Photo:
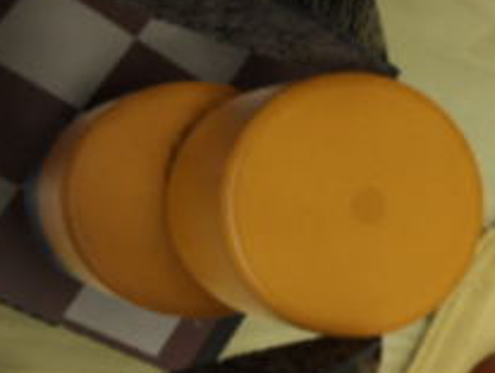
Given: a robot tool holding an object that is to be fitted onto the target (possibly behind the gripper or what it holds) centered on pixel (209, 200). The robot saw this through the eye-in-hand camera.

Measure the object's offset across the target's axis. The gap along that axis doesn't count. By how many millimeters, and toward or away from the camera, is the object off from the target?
15.6 mm away from the camera.
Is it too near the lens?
No
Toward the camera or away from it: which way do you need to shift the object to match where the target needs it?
Toward
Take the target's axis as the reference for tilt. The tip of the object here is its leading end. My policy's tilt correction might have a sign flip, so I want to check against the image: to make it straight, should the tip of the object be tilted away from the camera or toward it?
The tip should be tilted away from the camera.
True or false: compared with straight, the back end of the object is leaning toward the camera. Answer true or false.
false
